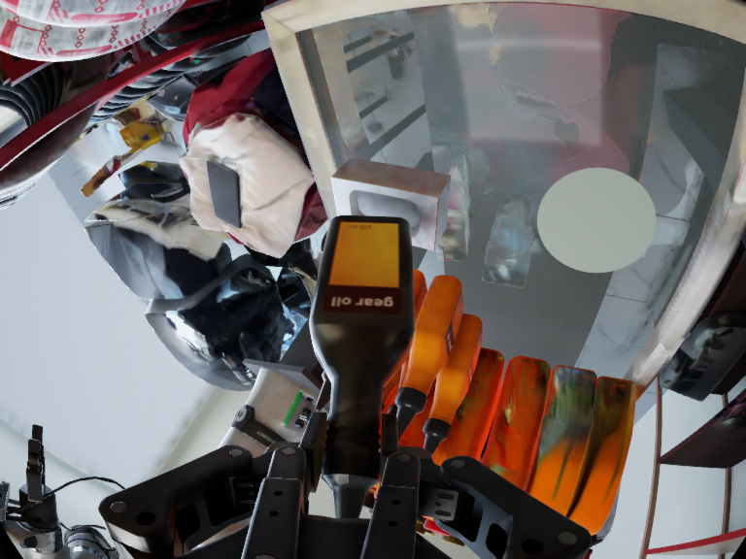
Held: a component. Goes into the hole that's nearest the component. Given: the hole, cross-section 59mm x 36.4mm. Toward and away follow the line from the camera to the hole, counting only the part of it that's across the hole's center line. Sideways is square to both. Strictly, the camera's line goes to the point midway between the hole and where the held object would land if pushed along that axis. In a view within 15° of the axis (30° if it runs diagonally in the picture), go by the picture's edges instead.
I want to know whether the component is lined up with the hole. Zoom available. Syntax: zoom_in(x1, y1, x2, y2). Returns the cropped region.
zoom_in(140, 140, 540, 540)
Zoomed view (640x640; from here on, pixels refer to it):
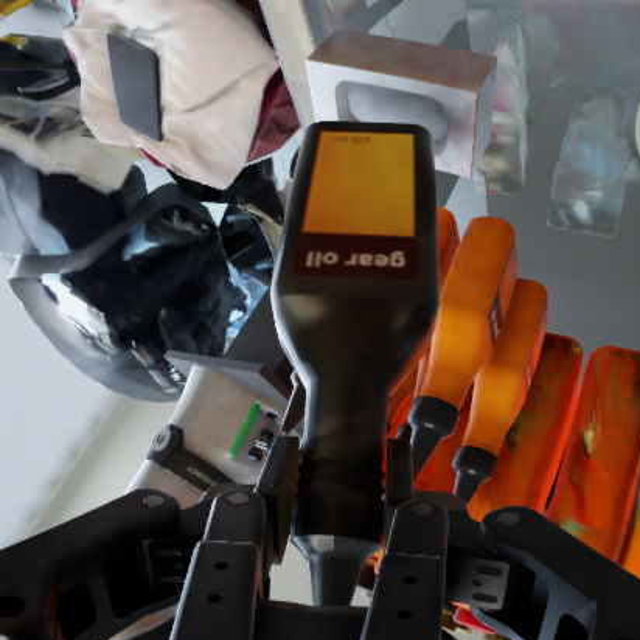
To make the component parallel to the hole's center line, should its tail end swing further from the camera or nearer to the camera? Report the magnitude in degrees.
further, 12.7°
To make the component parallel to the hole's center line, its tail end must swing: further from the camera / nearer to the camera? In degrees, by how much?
further, 12.7°
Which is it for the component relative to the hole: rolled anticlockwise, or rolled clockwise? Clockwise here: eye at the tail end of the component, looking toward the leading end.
clockwise
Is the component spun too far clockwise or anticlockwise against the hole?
clockwise
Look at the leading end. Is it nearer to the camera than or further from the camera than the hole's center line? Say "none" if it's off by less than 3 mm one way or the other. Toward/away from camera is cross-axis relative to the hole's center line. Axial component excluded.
none
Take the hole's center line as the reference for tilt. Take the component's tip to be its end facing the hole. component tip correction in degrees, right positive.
18.0
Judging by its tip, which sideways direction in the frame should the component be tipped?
Right
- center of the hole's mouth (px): (389,118)
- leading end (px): (368,149)
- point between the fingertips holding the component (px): (342,466)
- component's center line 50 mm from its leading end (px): (361,228)
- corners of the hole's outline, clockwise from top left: (332,76), (448,100), (446,160), (339,134)
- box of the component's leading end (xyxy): [306, 118, 431, 178]
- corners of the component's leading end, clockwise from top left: (306,118), (431,122), (426,178), (310,174)
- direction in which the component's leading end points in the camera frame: [0.05, -0.72, 0.70]
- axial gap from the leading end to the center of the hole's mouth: 24.6 mm
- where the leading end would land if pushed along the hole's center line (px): (389,119)
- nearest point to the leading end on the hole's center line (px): (368,148)
